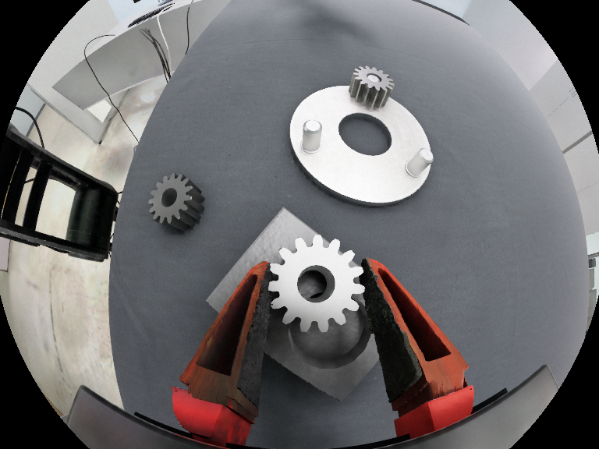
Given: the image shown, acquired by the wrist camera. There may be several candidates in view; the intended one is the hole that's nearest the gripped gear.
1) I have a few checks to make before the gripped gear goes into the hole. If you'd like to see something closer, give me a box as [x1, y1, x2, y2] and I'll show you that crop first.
[140, 119, 470, 449]
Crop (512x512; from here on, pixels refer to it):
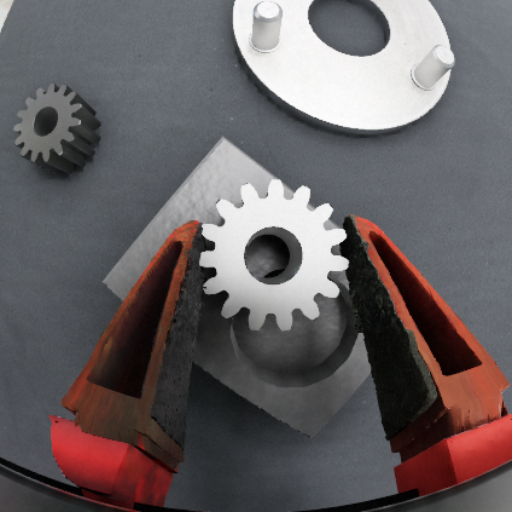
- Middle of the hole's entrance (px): [296, 329]
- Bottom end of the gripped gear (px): [267, 256]
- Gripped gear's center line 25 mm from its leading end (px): [273, 255]
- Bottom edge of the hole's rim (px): [295, 388]
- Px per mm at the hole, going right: 2.8
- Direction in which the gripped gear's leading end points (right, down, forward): [0.00, 0.28, 0.96]
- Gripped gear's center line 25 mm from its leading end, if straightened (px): [273, 258]
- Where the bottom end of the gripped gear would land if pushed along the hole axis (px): [267, 255]
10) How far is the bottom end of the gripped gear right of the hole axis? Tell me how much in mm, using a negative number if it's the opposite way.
-10
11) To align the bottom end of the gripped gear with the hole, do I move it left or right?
Right
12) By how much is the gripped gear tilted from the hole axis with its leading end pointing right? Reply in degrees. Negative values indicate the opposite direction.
0
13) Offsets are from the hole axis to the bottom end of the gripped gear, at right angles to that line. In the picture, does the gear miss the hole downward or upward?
It misses upward in the picture.
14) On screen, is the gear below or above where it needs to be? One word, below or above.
above
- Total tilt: 2°
